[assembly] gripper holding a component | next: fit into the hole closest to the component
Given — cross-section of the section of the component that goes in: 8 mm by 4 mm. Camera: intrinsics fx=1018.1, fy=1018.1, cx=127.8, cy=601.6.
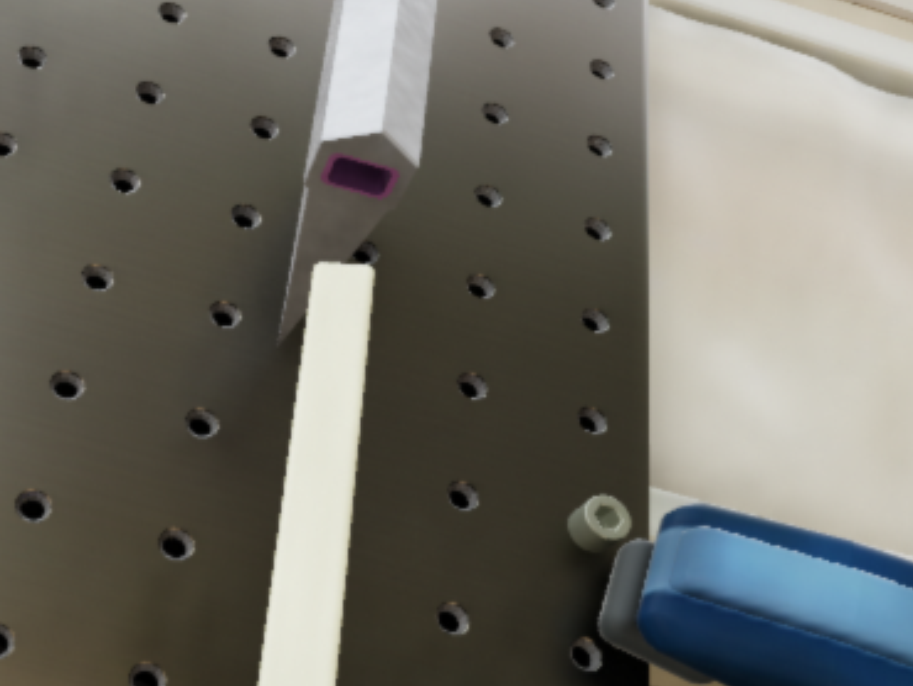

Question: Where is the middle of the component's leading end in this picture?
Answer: [343, 272]
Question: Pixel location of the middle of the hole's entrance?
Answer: [359, 176]
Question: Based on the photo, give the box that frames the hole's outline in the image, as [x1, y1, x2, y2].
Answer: [325, 155, 394, 196]
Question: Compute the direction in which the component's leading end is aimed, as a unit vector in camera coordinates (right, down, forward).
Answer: [0.18, -0.87, 0.46]
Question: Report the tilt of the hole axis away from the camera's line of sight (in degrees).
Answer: 42°
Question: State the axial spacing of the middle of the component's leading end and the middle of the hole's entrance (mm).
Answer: 27.0 mm
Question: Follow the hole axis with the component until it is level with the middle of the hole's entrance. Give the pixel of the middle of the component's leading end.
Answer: [363, 129]
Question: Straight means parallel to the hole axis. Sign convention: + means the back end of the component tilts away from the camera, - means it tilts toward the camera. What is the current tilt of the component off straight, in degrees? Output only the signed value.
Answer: -4
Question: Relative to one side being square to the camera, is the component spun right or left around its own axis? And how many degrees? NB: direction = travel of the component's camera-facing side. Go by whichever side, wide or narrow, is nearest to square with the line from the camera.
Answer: 0°
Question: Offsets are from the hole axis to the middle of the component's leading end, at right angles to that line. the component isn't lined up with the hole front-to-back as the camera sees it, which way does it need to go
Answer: back, away from the camera
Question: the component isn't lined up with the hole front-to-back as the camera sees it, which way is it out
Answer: forward, toward the camera
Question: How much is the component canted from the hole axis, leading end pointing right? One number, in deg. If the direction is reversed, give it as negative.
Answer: -1
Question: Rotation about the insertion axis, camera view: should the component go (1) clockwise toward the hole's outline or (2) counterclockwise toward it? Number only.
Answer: 1
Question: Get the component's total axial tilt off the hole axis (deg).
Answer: 4°
